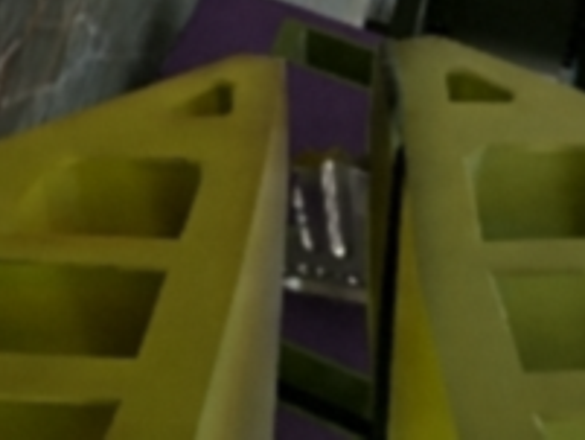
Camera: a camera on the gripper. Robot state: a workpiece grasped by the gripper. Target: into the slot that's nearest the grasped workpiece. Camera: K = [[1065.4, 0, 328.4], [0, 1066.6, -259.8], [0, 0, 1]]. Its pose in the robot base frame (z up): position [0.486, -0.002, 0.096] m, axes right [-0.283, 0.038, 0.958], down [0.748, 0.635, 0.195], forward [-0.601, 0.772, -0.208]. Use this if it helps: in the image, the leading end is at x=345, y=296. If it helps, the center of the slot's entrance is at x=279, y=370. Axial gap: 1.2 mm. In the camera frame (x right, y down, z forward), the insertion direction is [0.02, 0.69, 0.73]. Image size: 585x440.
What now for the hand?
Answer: Tilt the workpiece's back end 4° up in the image, pivoting on its leading end. Twist it 12° clockwise, as seen from its back end. Shift the workpiece 8 mm left and 8 mm down in the image. Then slide it straight in.
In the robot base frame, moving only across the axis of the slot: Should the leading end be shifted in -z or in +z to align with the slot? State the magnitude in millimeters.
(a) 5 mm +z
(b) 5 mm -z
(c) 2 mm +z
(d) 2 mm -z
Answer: b
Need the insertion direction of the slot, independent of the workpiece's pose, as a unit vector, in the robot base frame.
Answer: [0.07, 1.00, 0.00]
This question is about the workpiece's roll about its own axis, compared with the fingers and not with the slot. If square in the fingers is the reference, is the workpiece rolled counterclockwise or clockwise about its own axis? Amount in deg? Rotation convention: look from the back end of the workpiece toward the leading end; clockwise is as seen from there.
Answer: Clockwise, 10°
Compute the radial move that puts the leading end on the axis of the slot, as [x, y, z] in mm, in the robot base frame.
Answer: [9.6, -0.7, -5.4]
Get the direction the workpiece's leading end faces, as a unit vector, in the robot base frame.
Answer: [0.01, 1.00, -0.01]
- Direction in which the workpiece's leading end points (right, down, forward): [0.03, 0.64, 0.77]
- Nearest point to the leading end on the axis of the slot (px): x=279, y=367
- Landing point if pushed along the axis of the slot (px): x=345, y=299
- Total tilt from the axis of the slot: 4°
